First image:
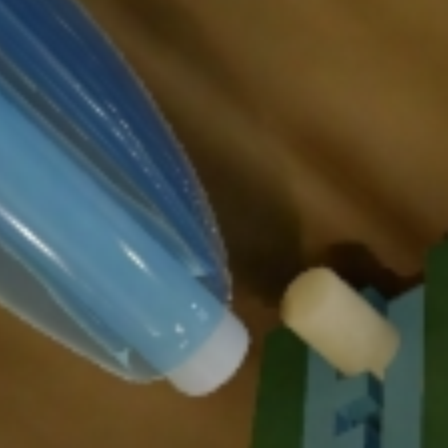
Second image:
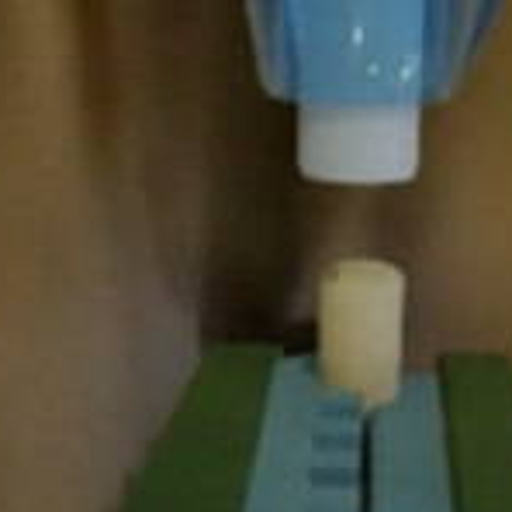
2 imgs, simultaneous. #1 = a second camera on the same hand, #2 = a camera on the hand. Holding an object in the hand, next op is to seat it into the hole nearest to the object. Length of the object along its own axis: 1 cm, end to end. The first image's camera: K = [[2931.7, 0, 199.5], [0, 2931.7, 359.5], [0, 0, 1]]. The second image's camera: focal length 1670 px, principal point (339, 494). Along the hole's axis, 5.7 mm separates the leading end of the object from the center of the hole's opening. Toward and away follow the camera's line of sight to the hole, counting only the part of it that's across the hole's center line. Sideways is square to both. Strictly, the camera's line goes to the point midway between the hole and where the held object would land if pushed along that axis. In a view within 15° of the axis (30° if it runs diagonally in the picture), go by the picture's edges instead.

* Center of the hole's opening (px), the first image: (215, 360)
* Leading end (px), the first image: (304, 294)
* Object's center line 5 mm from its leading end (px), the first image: (364, 345)
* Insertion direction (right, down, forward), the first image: [-0.64, -0.58, -0.50]
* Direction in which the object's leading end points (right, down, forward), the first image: [-0.64, -0.52, -0.57]
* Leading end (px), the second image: (362, 270)
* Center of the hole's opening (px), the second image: (357, 173)
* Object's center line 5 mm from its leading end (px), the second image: (358, 378)
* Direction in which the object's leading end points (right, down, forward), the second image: [0.03, -0.90, -0.44]
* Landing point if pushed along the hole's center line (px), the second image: (365, 135)
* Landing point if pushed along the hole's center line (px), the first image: (232, 225)
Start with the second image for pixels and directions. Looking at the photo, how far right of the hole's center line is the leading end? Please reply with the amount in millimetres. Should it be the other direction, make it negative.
+0.3
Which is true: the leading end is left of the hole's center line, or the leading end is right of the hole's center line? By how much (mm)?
Right, 0.3 mm
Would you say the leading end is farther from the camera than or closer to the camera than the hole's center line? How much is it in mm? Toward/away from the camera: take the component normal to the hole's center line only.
Farther, 9.5 mm
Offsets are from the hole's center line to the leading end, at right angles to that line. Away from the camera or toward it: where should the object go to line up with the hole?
Toward it
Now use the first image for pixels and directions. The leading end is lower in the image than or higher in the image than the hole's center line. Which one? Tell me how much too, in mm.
Higher, 5.3 mm
